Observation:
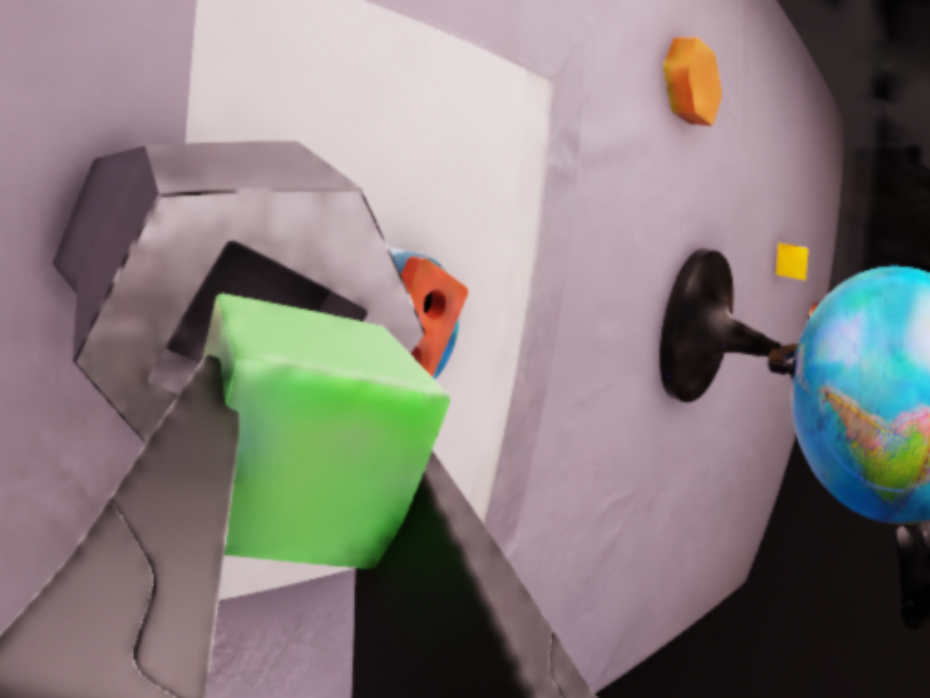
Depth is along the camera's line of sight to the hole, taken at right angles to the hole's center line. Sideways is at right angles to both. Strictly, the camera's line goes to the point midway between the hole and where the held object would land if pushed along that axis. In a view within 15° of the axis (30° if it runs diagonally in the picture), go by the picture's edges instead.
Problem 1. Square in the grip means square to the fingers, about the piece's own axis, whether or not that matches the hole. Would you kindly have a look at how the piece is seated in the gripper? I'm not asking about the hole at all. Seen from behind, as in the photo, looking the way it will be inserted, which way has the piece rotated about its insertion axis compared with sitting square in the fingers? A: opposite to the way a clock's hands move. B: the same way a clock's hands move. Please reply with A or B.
A

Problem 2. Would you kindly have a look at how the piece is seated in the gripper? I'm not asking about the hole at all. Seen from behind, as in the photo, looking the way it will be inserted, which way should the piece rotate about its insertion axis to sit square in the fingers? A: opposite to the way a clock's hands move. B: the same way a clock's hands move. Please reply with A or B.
B

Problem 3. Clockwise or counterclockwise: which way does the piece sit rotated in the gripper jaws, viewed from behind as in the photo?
Counterclockwise

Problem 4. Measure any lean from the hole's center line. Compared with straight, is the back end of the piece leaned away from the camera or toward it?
Toward the camera

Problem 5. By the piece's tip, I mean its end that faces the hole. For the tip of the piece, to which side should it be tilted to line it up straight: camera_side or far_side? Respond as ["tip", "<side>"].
["tip", "camera_side"]

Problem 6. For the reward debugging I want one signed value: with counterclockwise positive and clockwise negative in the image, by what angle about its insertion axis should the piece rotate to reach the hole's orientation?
-16.5°
